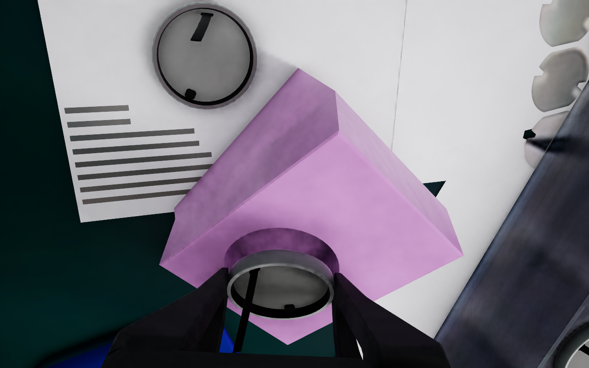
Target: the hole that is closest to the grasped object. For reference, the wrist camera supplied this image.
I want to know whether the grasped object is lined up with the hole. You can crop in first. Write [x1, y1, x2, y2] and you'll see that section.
[170, 168, 370, 368]
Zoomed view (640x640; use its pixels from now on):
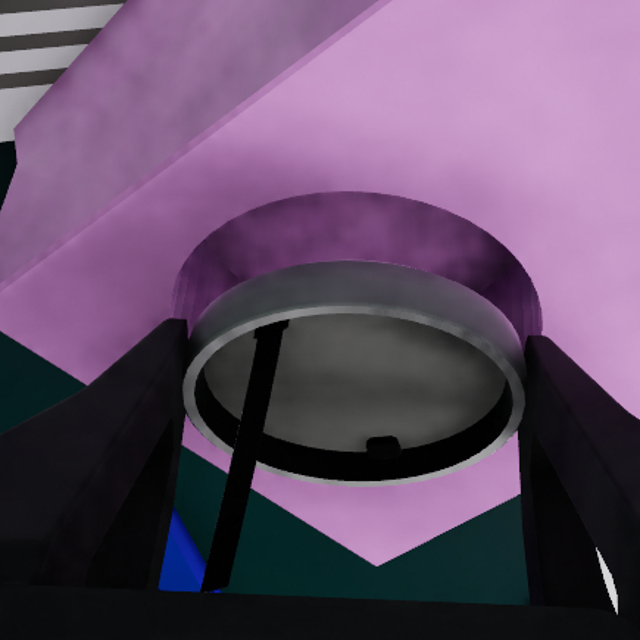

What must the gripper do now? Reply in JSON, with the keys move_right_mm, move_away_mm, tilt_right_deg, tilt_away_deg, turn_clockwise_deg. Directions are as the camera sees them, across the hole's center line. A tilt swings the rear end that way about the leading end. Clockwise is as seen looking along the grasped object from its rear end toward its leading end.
{"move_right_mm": -0.3, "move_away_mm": -0.3, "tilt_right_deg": -1, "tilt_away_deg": -7, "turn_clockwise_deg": 0}

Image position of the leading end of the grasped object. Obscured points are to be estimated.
(356, 348)

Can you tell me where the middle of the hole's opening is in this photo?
(355, 327)

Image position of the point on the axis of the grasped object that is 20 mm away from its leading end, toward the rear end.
(350, 477)

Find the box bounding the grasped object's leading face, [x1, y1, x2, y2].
[196, 251, 517, 430]

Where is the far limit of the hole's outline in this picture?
(348, 442)

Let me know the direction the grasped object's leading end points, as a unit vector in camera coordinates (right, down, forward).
[0.02, -0.71, 0.70]

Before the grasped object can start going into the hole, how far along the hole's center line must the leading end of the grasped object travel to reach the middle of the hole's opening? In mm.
3.7 mm

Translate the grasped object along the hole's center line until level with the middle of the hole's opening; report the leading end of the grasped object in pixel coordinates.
(357, 328)

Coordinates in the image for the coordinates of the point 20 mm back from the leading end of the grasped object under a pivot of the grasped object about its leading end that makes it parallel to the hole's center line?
(348, 466)

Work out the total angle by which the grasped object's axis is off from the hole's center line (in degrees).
8
